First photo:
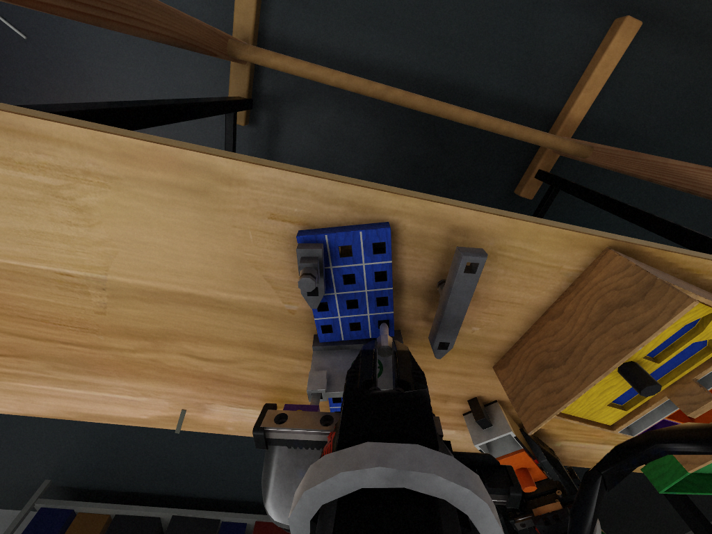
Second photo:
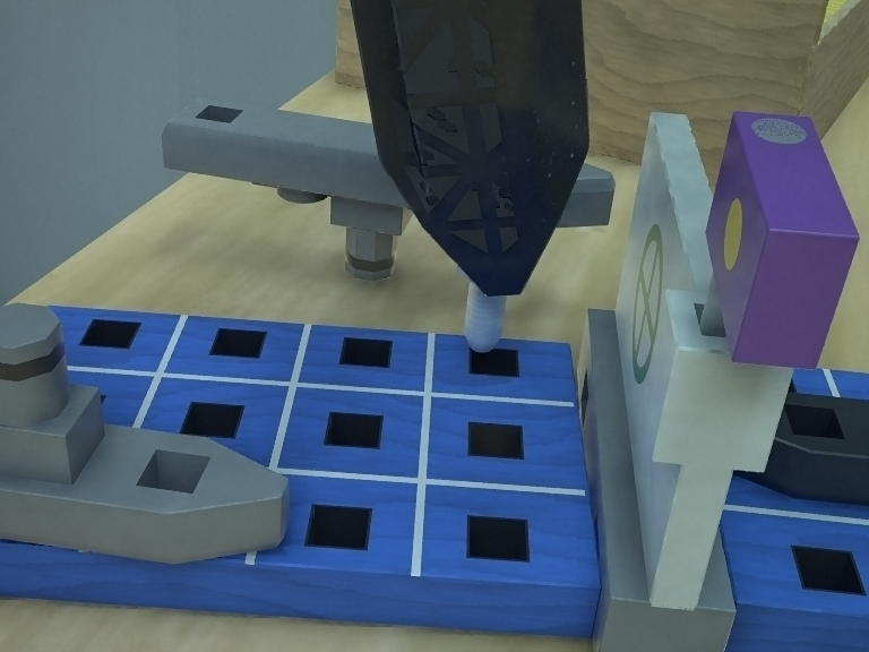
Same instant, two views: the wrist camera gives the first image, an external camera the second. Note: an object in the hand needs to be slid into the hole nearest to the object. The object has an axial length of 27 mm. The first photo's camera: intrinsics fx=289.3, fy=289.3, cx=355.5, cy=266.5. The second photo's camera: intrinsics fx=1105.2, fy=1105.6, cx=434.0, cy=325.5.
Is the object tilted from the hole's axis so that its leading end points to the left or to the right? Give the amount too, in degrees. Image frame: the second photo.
1° left
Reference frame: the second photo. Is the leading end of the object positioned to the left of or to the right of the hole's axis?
left
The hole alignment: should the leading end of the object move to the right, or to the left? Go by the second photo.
right
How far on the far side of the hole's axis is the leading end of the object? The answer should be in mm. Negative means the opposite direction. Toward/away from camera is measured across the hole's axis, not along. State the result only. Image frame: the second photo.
-0.3
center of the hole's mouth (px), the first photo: (383, 324)
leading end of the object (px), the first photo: (383, 324)
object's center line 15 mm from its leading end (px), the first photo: (384, 339)
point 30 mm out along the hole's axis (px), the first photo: (388, 354)
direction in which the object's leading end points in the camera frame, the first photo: [0.05, -0.53, 0.85]
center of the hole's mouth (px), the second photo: (493, 361)
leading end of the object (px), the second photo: (481, 346)
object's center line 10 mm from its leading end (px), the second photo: (487, 298)
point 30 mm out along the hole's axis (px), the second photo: (512, 204)
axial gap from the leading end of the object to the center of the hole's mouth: 3.0 mm
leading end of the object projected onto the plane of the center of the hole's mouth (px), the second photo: (479, 361)
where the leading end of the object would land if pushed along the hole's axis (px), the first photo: (383, 321)
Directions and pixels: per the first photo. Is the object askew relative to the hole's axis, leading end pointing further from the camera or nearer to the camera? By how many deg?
0°
